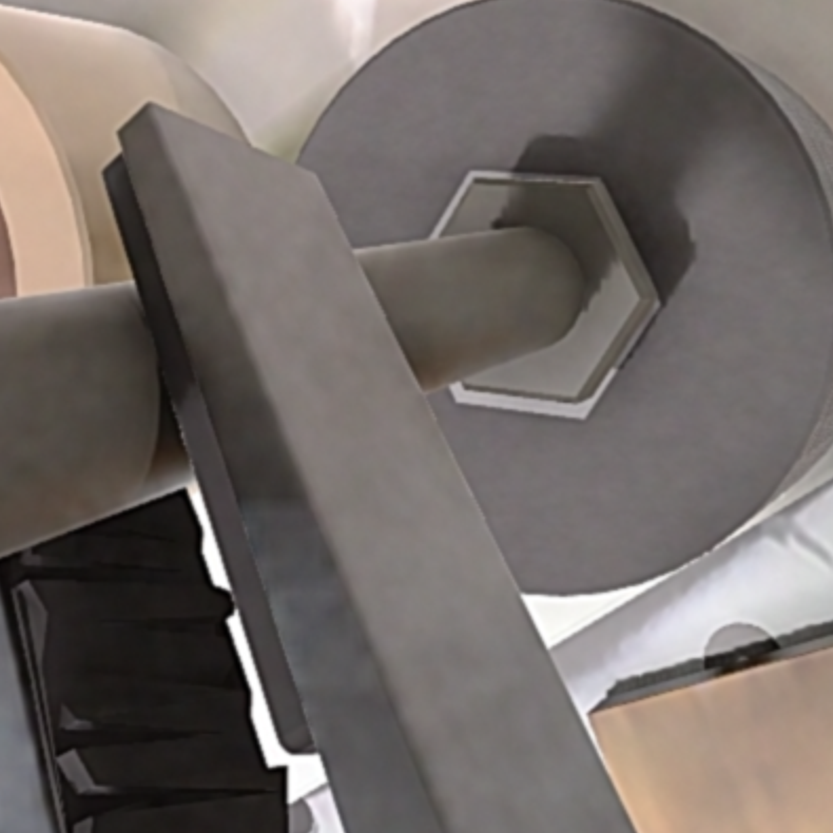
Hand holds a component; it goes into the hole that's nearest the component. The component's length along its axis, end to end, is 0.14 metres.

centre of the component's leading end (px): (541, 285)
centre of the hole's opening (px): (526, 292)
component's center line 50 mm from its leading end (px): (387, 320)
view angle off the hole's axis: 21°
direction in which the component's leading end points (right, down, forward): [0.43, -0.05, 0.90]
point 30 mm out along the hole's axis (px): (440, 299)
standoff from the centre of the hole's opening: 7 mm
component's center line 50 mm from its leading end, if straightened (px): (377, 296)
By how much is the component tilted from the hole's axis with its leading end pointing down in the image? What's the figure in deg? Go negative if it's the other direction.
-3
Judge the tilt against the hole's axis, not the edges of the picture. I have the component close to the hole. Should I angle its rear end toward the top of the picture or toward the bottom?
Top
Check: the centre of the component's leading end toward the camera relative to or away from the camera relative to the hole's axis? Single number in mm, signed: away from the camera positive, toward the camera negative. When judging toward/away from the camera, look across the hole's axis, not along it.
-5
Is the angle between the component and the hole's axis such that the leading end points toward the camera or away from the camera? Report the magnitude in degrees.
away, 1°
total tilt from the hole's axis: 3°
